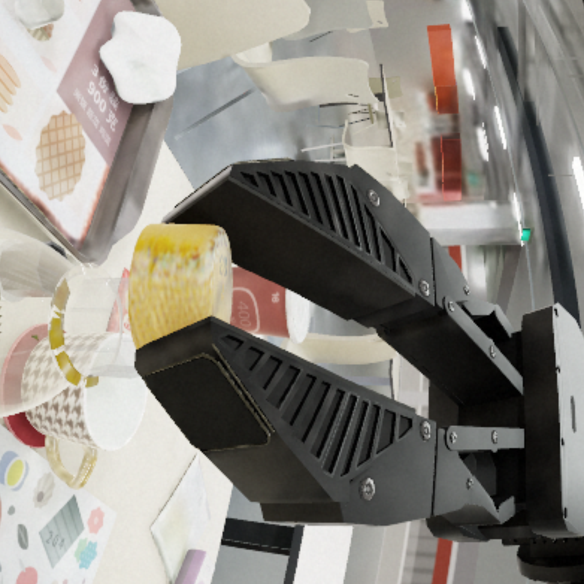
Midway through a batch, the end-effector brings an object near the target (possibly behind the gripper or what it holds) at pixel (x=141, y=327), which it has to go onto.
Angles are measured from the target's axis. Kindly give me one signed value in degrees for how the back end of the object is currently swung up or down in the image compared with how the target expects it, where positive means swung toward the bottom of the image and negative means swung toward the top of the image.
+2°
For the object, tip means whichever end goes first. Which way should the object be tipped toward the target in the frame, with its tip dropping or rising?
dropping
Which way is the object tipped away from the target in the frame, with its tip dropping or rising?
rising
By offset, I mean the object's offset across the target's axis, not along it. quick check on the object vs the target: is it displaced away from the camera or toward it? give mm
toward the camera, 6.1 mm
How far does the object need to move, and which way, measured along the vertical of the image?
8.2 mm toward the bottom
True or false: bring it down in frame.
True
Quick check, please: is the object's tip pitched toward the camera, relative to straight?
Yes
